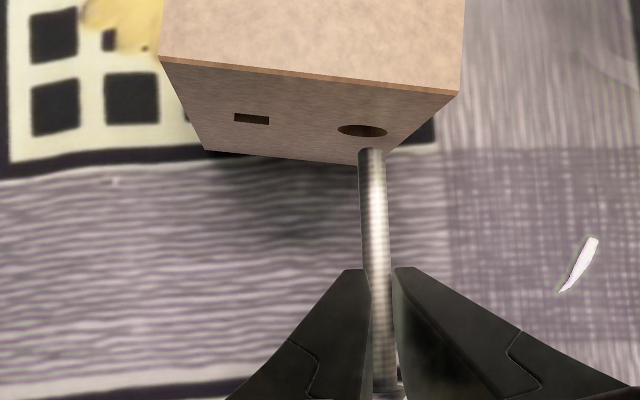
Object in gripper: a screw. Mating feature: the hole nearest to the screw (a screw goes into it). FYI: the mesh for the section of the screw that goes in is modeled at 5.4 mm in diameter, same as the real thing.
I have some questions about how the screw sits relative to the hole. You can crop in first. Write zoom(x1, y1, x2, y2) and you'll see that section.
zoom(250, 80, 480, 310)
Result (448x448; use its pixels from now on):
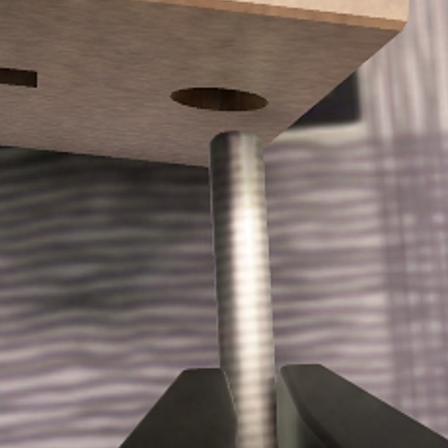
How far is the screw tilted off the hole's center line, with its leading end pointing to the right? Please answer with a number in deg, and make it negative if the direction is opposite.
-7
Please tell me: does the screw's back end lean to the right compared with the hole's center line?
yes
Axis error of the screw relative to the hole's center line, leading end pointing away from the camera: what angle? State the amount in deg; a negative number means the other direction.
1
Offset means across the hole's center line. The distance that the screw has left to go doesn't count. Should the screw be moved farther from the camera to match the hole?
No
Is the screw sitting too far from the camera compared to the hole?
Yes
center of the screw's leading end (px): [234, 135]
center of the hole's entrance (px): [219, 99]
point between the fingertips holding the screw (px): [241, 418]
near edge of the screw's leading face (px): [235, 128]
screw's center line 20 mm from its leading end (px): [245, 331]
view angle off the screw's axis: 77°
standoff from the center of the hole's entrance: 2.4 mm
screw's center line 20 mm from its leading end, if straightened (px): [219, 330]
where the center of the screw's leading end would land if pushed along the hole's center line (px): [236, 112]
